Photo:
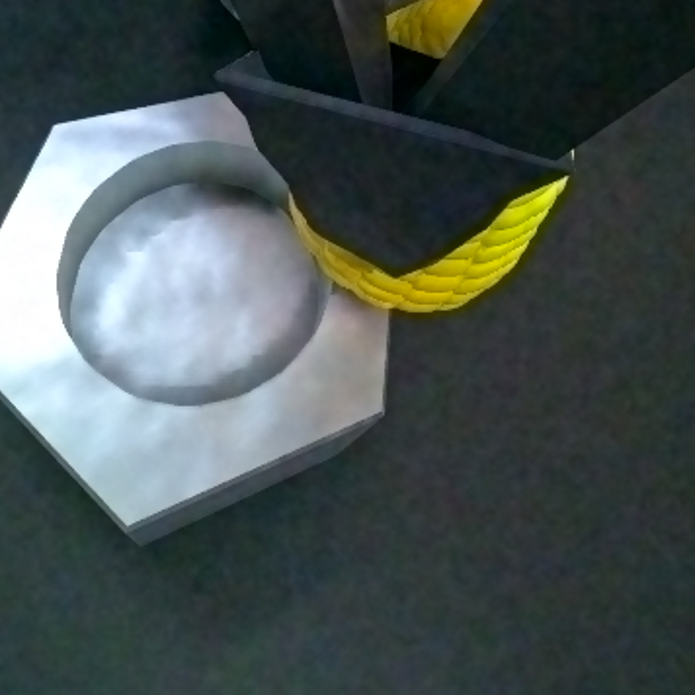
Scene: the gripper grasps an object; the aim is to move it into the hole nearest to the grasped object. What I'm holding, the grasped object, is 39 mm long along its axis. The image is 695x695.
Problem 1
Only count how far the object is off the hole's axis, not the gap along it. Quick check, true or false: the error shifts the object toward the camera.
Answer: False
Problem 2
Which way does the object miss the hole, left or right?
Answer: right
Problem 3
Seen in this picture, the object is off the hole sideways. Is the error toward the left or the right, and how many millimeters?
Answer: Toward the right, 25.1 mm
